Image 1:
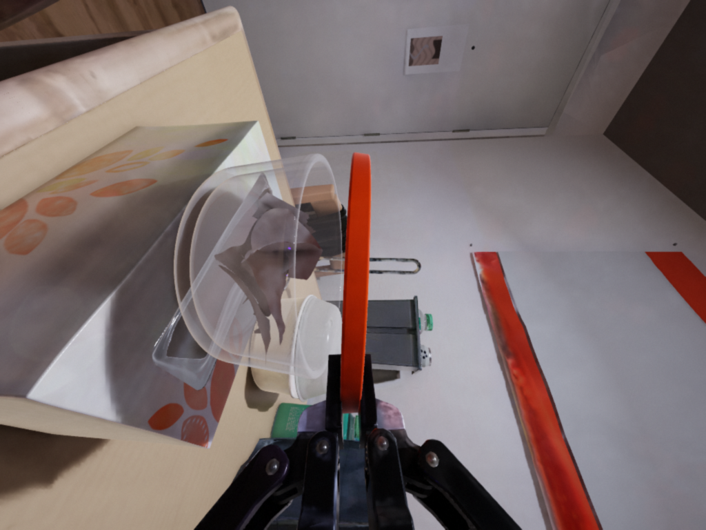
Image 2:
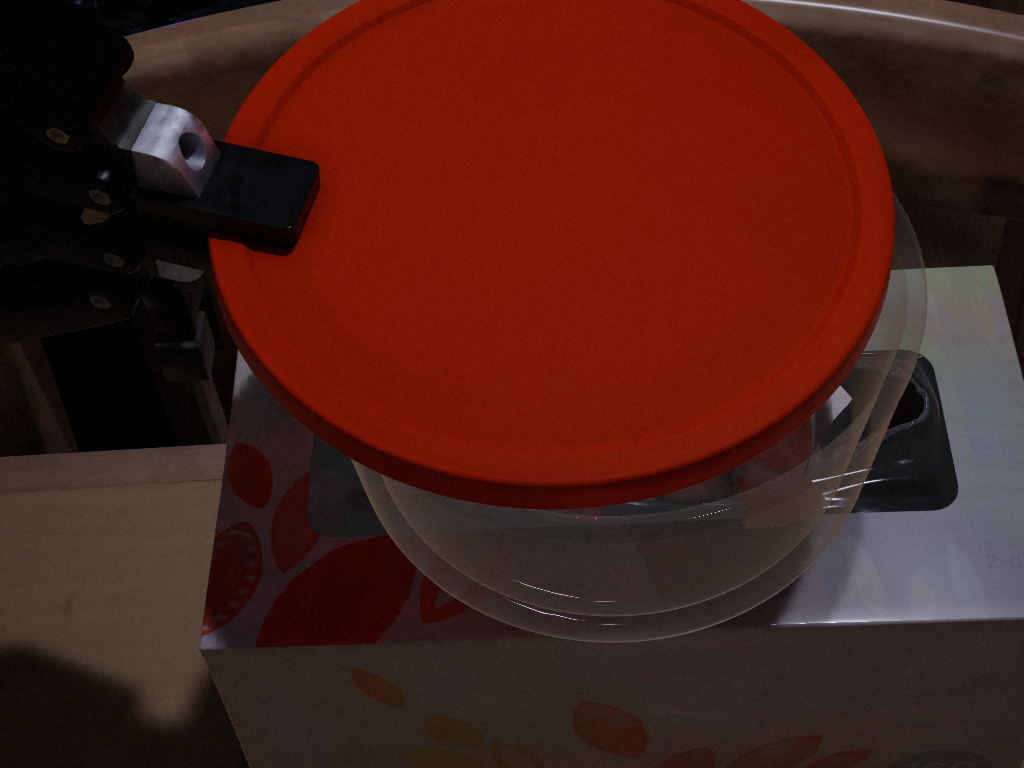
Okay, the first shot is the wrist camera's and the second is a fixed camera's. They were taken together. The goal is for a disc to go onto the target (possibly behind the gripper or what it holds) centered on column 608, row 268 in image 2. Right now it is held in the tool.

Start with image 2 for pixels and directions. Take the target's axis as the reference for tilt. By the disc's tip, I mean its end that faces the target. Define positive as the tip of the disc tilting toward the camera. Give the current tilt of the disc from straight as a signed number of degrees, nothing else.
-5

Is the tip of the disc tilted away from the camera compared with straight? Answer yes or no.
yes

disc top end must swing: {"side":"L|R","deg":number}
{"side":"L","deg":2}

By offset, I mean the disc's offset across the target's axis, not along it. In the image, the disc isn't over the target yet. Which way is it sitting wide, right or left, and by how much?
Left, 13.7 mm

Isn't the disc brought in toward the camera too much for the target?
No

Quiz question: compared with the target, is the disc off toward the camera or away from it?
Away from it

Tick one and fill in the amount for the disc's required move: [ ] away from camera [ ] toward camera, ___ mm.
Toward camera, 2.3 mm
